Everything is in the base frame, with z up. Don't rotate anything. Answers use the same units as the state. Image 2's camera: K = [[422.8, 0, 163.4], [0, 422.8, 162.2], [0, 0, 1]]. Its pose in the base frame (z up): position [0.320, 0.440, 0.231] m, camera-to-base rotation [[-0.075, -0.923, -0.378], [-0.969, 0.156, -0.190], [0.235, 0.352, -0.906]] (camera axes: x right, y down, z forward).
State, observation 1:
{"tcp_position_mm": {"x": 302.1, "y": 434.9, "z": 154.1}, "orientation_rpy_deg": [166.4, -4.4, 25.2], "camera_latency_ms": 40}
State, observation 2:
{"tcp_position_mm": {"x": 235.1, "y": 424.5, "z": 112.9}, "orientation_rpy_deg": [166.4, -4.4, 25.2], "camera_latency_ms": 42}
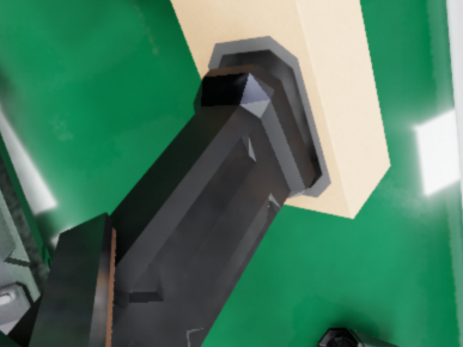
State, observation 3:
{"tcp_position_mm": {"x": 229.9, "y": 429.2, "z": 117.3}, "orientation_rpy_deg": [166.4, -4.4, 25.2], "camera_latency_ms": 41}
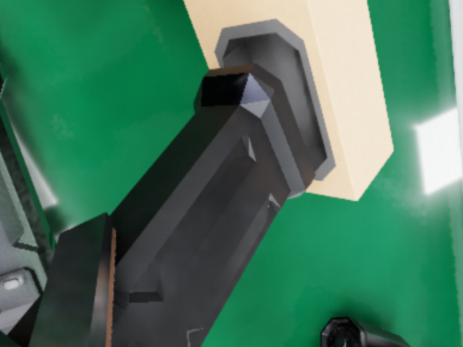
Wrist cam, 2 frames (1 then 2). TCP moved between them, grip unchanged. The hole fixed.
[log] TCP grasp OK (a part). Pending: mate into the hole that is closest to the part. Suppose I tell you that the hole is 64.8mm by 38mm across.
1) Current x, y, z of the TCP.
{"x": 229.9, "y": 429.2, "z": 117.3}
